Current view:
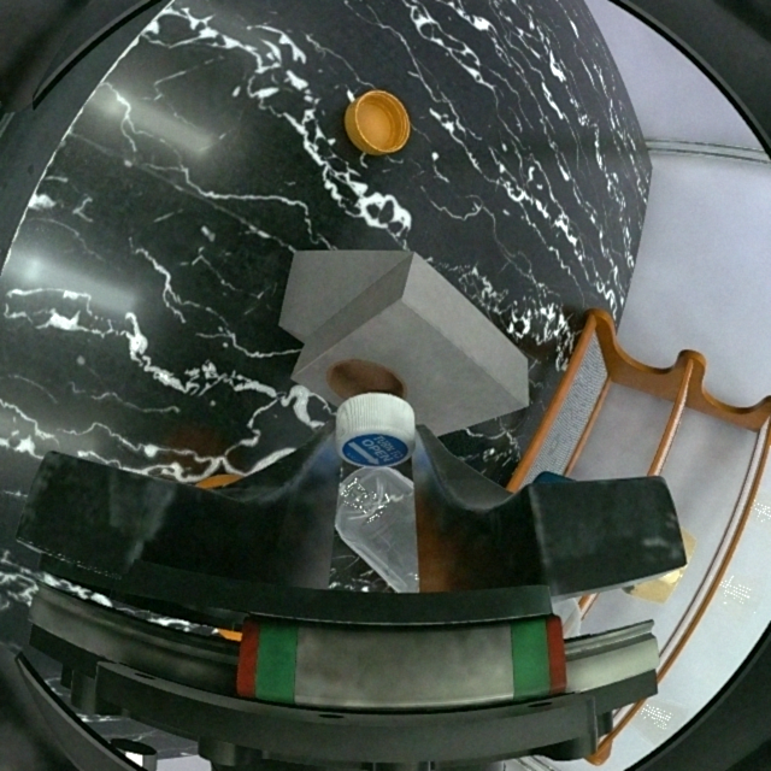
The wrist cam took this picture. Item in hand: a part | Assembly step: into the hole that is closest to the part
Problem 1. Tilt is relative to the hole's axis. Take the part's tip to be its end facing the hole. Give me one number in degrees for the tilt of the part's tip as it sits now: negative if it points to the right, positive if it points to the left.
+11.1°

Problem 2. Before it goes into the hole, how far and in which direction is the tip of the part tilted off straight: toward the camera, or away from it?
7.0° away from the camera

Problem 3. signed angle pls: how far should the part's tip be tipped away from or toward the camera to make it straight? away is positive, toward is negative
-7.0°

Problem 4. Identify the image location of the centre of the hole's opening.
[366, 386]

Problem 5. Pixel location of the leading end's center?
[375, 416]

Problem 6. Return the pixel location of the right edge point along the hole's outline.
[403, 396]

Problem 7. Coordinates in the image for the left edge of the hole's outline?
[329, 376]

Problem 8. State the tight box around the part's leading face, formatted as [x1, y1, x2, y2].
[336, 392, 413, 436]

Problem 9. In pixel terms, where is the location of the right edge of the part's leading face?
[412, 420]

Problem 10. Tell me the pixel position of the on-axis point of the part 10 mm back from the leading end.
[375, 438]

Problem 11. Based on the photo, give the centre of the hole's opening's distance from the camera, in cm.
15.5 cm

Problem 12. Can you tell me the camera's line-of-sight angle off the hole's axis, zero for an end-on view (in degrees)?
57.1

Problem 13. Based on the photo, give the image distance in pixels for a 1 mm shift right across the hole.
2.5

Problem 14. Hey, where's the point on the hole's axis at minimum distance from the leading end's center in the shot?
[359, 410]

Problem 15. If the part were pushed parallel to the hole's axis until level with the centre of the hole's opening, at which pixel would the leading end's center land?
[381, 391]

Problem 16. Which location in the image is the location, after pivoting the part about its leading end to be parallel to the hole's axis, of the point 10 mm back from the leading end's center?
[369, 438]
